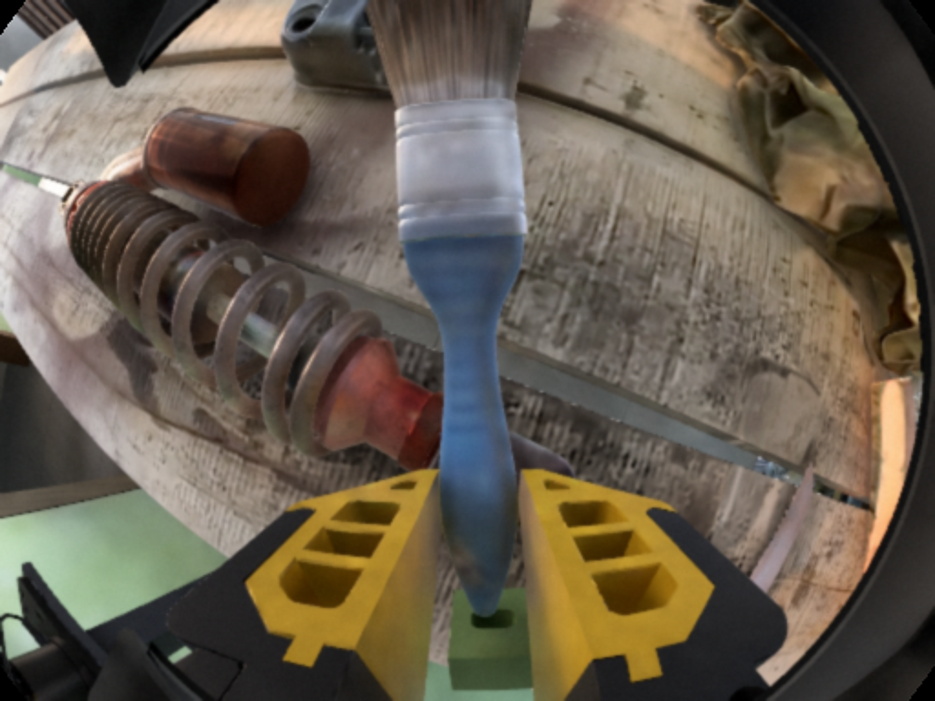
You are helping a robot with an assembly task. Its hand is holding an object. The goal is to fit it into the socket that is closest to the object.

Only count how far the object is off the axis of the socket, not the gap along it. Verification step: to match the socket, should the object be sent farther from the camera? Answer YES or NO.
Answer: YES
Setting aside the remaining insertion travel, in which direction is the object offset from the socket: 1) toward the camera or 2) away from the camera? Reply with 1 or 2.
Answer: 1
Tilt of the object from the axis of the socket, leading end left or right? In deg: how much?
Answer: 1.1 deg right
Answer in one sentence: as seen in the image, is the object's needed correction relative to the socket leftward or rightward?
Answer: Its needed correction is rightward.
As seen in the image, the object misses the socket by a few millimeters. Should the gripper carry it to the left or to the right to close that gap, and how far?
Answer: To the right, 2.4 mm
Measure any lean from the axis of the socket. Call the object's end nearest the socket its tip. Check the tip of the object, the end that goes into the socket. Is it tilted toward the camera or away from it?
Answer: Toward the camera
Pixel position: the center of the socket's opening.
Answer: [493, 618]
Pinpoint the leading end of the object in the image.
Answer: [485, 614]
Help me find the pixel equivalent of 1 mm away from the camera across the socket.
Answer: 2.3
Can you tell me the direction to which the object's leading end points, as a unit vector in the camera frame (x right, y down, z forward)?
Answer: [0.06, 0.99, 0.13]
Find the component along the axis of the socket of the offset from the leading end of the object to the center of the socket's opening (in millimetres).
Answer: 4.7
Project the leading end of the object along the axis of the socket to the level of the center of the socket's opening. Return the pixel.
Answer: [485, 623]
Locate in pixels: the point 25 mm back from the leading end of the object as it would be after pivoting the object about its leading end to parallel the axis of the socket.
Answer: [483, 555]
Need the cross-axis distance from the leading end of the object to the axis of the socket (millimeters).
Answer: 3.2
